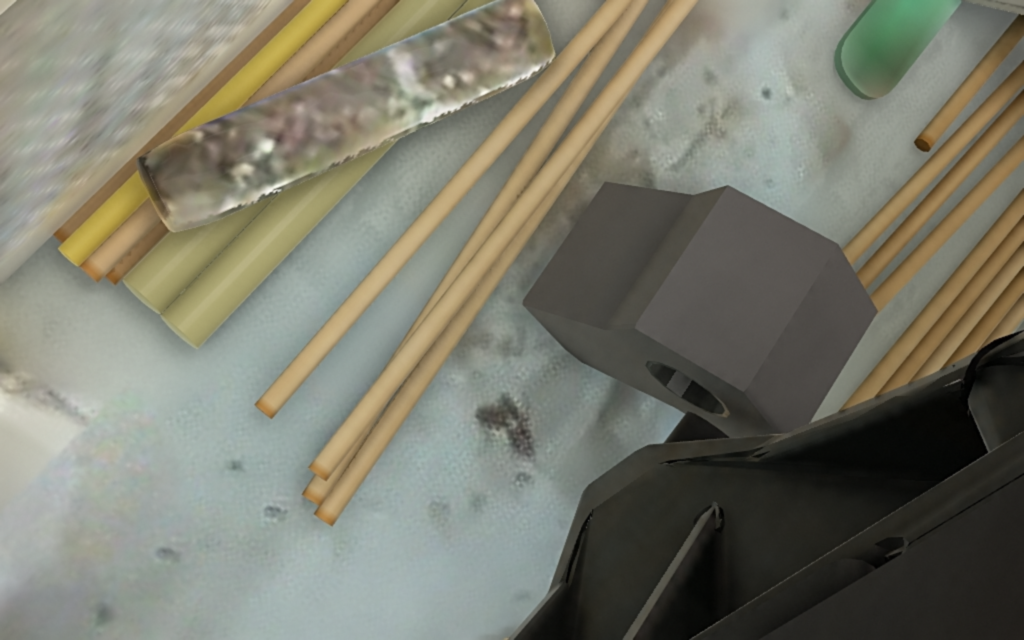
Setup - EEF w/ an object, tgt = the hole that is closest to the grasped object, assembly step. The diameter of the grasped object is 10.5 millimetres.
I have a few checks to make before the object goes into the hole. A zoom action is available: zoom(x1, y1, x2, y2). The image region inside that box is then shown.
zoom(610, 280, 890, 560)
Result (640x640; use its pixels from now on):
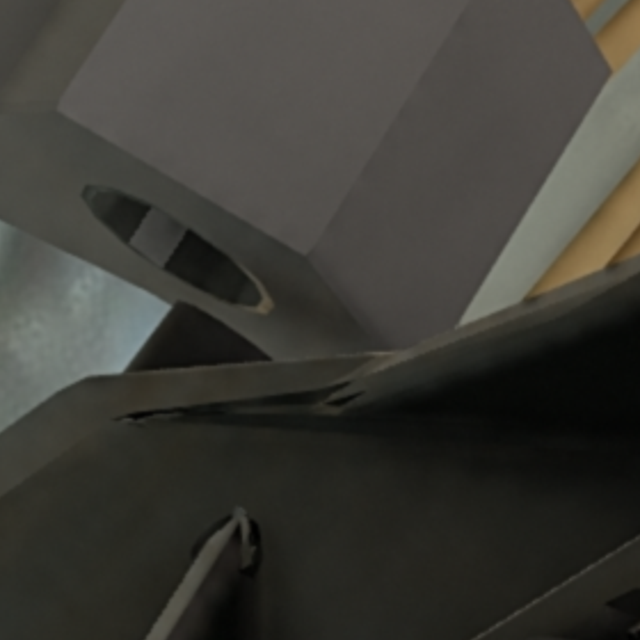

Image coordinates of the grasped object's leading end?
(245, 354)

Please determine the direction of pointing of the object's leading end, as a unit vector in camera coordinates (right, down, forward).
[0.62, -0.78, 0.12]

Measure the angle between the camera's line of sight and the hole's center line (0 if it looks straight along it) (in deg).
76°

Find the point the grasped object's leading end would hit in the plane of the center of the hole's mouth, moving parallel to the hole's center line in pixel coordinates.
(281, 298)

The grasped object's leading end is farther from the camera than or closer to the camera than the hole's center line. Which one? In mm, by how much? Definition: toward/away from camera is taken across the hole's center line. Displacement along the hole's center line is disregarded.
Closer, 3.8 mm

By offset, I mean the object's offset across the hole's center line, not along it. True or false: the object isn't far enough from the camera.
True

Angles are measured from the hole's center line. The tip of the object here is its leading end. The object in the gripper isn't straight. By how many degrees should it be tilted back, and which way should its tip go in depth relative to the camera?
4°, tip away from the camera

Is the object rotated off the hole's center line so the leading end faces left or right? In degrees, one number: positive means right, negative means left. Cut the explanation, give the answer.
5

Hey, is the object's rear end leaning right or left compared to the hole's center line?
Left

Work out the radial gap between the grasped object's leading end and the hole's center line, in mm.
7.9 mm
